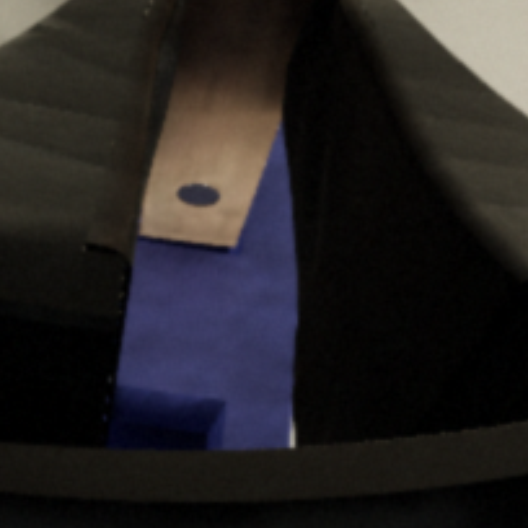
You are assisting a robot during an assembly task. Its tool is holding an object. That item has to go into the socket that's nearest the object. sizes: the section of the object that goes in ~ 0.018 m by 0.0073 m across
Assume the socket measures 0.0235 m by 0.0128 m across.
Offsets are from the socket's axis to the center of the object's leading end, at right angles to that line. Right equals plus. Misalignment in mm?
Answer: 1 mm
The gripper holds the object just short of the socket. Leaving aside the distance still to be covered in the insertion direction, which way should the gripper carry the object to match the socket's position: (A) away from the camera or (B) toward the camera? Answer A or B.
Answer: A
